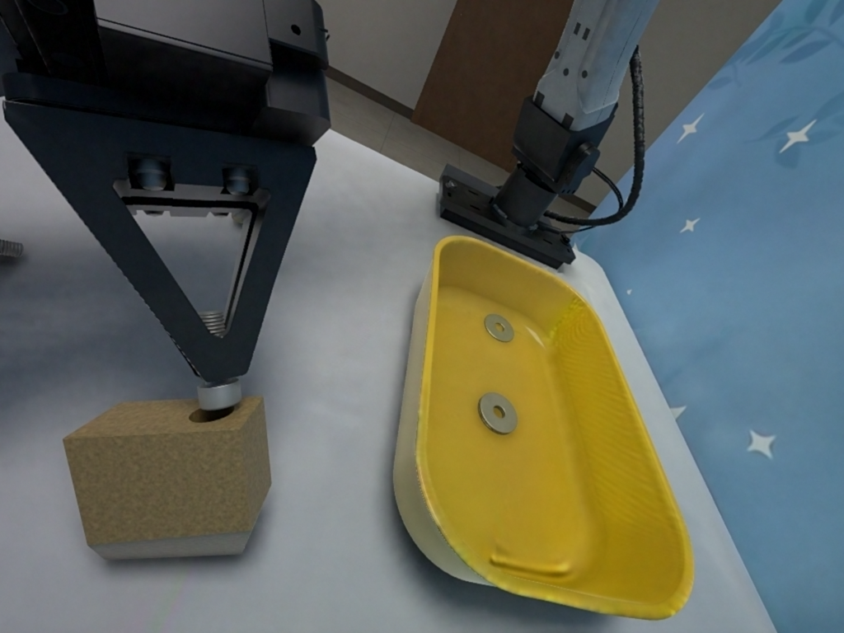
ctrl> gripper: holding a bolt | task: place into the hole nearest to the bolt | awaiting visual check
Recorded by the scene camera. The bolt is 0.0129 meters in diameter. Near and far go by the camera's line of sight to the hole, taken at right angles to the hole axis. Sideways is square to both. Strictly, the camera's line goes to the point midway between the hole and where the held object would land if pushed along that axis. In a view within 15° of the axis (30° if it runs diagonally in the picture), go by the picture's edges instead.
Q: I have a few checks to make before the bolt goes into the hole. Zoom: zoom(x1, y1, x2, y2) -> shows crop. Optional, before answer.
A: zoom(120, 290, 290, 460)
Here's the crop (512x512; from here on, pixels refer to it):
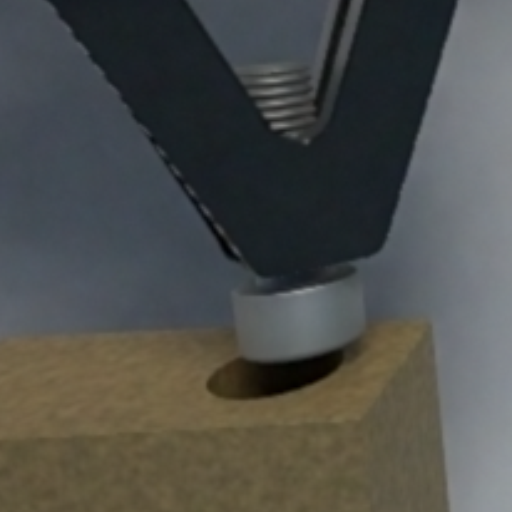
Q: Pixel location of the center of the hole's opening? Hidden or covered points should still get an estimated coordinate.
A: (277, 369)
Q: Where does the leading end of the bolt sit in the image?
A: (305, 344)
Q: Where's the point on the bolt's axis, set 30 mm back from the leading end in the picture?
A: (273, 91)
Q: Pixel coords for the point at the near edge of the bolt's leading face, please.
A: (307, 359)
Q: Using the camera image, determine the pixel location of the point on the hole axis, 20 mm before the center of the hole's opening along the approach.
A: (256, 206)
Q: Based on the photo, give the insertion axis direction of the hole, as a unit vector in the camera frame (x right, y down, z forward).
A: [-0.01, 0.98, 0.21]
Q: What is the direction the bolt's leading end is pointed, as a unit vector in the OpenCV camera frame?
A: [0.07, 0.99, 0.09]
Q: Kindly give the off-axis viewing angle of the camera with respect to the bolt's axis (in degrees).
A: 75 degrees
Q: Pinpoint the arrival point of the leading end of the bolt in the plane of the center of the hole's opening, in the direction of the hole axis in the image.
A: (307, 362)
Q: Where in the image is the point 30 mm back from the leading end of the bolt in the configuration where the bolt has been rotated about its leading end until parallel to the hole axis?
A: (274, 95)
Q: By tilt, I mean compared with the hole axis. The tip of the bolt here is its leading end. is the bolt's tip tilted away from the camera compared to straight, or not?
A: no
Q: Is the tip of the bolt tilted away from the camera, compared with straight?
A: No
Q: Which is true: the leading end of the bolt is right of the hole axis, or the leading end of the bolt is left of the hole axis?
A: Right
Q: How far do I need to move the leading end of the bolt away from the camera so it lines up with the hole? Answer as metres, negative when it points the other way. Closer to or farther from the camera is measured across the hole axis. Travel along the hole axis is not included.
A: 0.000
